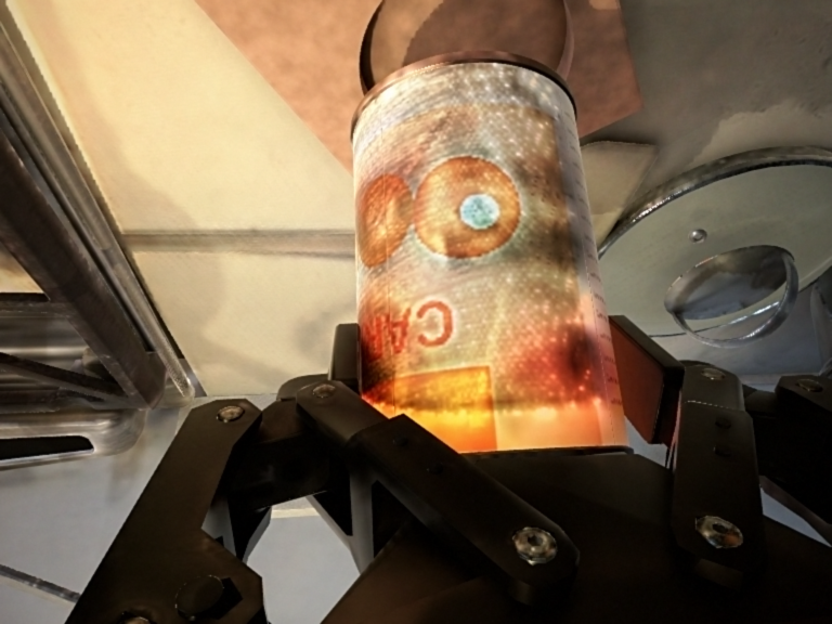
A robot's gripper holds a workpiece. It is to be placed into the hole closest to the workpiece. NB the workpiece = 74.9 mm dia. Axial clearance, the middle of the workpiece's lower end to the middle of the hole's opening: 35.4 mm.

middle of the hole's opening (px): (466, 70)
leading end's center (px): (461, 133)
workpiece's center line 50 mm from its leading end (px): (474, 271)
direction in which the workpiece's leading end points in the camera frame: [-0.05, -0.96, 0.29]
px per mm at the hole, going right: 2.7
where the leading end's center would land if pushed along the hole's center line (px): (449, 73)
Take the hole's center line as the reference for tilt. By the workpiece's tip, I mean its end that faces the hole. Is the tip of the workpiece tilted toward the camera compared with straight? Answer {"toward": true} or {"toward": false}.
{"toward": true}
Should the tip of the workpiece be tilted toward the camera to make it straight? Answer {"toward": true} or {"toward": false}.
{"toward": false}
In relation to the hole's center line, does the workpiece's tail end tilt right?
no
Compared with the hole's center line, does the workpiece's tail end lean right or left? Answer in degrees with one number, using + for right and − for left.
-6
